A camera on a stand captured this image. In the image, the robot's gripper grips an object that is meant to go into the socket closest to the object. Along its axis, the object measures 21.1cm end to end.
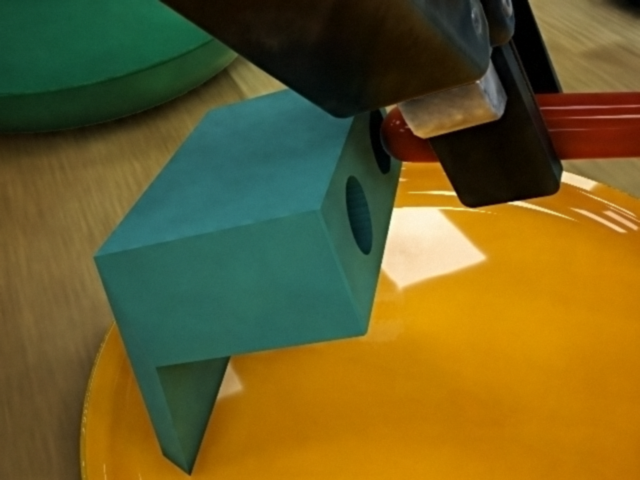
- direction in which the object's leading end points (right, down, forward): [-0.92, -0.02, 0.38]

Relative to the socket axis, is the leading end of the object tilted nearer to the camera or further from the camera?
further

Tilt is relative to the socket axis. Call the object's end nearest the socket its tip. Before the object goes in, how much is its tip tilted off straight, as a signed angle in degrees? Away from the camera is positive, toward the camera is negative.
+5°

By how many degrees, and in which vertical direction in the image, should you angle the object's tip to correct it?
11° down
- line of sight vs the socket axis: 77 degrees

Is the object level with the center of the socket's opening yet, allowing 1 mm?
yes
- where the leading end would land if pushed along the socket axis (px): (380, 132)
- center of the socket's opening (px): (380, 140)
